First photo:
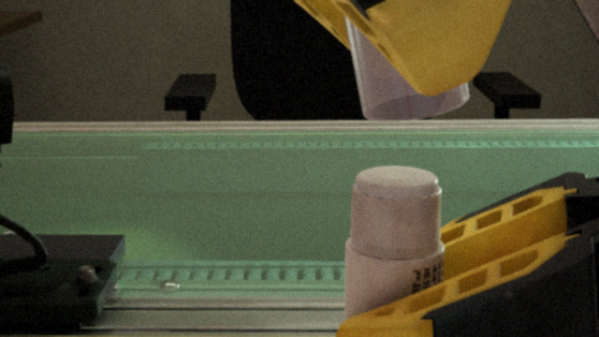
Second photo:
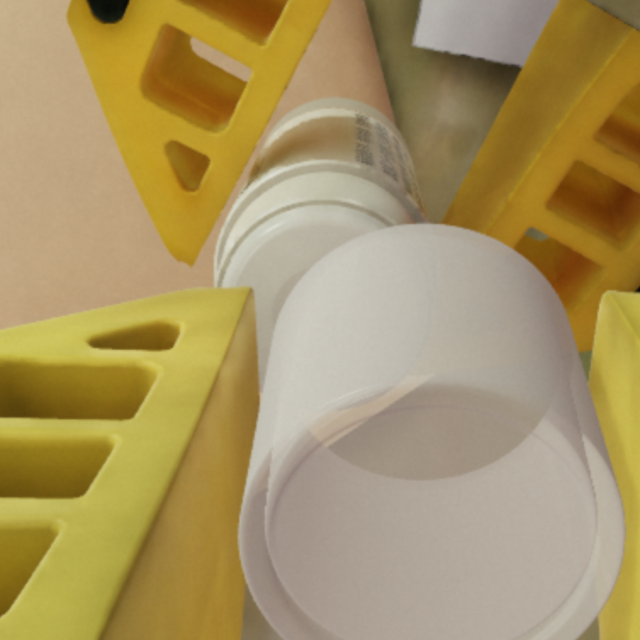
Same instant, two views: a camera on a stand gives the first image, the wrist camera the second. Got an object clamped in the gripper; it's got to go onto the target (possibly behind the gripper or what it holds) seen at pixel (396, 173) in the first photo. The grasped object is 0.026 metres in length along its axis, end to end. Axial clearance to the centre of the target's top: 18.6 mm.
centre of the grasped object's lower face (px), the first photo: (415, 106)
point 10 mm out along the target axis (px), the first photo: (397, 134)
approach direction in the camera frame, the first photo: [0.00, 0.97, 0.24]
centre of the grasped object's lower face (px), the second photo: (422, 361)
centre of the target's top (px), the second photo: (321, 316)
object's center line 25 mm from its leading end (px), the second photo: (431, 538)
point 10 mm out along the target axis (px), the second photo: (316, 345)
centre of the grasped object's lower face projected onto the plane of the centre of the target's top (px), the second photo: (416, 305)
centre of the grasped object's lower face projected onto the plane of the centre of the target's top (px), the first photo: (414, 182)
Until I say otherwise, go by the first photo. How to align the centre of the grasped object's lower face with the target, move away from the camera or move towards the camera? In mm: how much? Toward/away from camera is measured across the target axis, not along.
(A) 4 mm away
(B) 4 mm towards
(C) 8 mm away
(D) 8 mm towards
C
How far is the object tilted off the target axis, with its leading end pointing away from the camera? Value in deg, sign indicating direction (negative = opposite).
4
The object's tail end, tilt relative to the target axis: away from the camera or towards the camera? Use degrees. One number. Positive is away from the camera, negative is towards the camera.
-4
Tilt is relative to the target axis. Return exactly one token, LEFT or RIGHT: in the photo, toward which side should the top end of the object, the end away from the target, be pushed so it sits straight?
RIGHT
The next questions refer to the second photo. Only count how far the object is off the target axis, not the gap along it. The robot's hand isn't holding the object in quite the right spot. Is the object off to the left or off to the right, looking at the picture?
It's off to the right.
